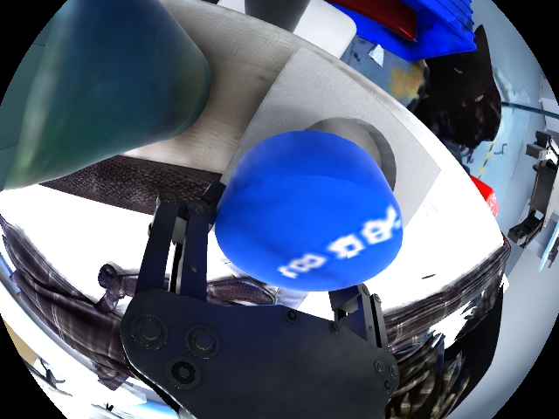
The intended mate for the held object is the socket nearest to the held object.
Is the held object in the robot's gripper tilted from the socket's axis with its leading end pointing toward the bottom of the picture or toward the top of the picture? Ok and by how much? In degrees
20 deg up
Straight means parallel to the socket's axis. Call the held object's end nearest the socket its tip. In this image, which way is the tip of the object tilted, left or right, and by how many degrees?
Right, 14 degrees
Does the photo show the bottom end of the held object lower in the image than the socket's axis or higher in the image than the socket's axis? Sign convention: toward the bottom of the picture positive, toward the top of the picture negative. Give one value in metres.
0.0032
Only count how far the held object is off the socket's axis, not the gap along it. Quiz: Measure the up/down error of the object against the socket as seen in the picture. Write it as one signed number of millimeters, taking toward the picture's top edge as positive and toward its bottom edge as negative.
-3.2 mm
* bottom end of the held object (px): [307, 205]
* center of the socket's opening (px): [343, 183]
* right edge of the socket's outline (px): [395, 183]
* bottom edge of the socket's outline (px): [335, 241]
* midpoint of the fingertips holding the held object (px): [284, 230]
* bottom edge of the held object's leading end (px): [304, 250]
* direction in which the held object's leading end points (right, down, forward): [0.13, -0.69, 0.71]
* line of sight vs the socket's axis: 30 deg
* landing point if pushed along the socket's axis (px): [298, 190]
